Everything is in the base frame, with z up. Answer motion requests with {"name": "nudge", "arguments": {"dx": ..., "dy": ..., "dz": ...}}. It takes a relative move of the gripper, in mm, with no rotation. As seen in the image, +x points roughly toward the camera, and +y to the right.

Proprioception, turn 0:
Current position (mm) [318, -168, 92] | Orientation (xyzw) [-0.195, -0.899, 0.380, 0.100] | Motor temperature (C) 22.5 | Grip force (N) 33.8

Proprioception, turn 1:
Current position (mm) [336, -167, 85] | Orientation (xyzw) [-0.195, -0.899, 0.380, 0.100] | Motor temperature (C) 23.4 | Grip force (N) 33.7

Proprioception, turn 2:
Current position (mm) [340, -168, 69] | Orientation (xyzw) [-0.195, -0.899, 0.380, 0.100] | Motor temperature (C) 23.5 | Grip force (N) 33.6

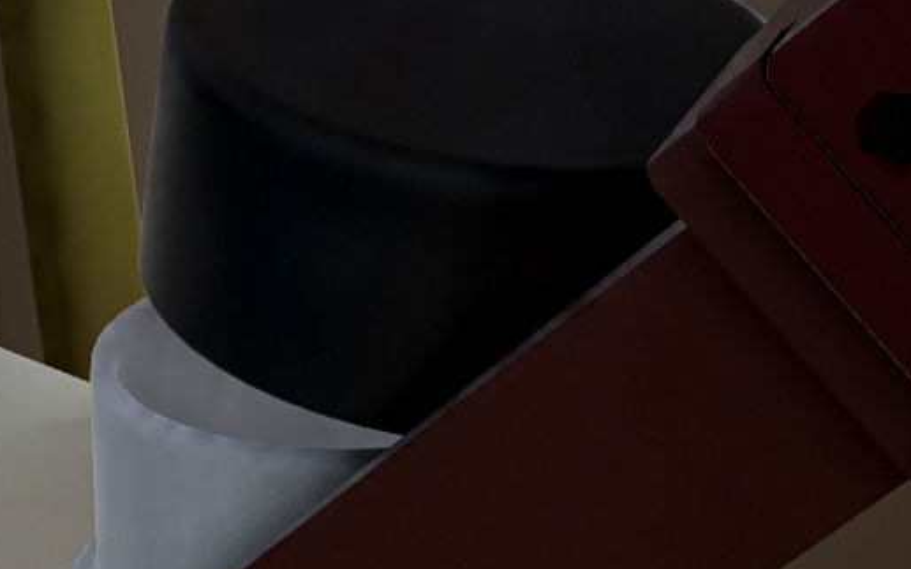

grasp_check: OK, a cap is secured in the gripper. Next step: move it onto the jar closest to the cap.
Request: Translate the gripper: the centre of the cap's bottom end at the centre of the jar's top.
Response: {"name": "nudge", "arguments": {"dx": -7, "dy": -8, "dz": -7}}
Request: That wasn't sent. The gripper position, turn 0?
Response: [318, -168, 92]
